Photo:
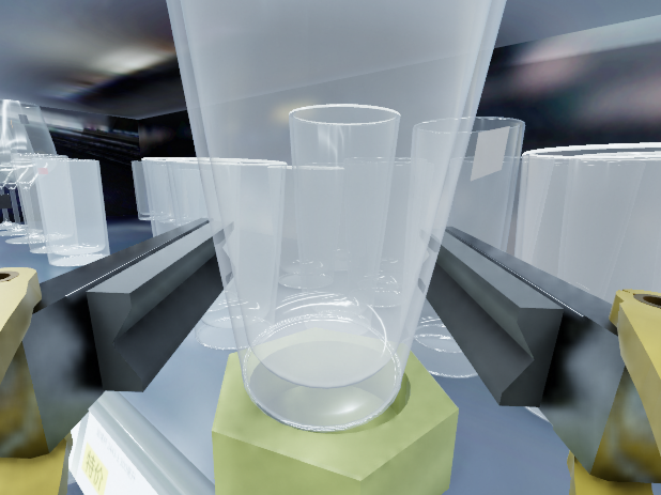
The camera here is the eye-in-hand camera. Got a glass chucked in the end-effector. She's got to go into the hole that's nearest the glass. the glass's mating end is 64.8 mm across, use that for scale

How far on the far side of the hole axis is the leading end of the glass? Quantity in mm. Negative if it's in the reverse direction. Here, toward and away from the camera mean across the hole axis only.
-6.1
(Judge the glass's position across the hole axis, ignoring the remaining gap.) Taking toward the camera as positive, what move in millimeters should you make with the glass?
-6.1 mm
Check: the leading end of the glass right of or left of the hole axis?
left
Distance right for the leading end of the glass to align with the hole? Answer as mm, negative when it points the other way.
3.2
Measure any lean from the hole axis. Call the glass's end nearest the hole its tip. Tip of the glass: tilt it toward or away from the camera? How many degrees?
Toward, 14°
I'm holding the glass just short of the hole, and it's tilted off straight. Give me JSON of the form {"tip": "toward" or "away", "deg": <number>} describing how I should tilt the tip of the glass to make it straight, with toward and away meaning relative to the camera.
{"tip": "toward", "deg": 14}
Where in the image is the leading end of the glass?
(322, 364)
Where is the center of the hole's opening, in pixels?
(329, 377)
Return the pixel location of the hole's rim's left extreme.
(251, 374)
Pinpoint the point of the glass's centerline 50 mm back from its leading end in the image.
(325, 251)
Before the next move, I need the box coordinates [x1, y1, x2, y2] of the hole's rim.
[249, 340, 410, 433]
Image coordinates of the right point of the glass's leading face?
(400, 367)
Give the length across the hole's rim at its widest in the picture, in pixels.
161 px
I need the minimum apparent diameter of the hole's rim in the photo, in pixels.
93 px
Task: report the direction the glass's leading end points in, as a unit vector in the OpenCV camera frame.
[-0.03, 0.89, 0.45]
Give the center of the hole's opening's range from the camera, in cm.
15.3 cm
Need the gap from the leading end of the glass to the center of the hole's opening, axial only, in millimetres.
9.3 mm
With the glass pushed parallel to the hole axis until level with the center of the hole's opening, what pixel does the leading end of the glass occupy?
(321, 385)
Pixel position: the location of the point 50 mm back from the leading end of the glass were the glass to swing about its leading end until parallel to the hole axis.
(324, 240)
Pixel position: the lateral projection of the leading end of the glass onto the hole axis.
(330, 356)
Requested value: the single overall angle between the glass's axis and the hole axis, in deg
14°
